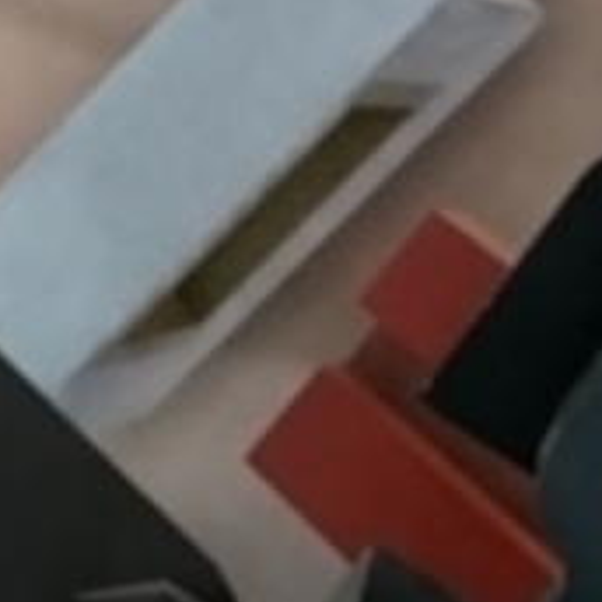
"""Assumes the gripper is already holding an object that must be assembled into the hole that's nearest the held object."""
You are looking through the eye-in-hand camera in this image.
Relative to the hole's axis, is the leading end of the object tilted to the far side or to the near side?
far side

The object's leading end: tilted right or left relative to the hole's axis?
left

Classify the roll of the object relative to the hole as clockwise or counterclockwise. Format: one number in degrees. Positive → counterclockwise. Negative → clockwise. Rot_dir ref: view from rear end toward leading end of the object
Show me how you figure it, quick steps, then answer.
Across its leading end, its midline runs from (263, 446) to (449, 209)
Matched to the hole, that would run from (271, 443) to (443, 209)
So it's rolled about 8° clockwise
=> -8

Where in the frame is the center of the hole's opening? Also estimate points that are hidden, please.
(271, 223)

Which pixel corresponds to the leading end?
(356, 327)

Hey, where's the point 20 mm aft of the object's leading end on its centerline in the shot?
(469, 426)

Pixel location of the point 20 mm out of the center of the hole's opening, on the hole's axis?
(365, 335)

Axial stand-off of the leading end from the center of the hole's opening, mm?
18.4 mm

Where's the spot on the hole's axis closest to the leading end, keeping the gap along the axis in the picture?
(358, 326)

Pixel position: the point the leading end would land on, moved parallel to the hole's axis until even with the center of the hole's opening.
(270, 225)

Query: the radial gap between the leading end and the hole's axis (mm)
0.4
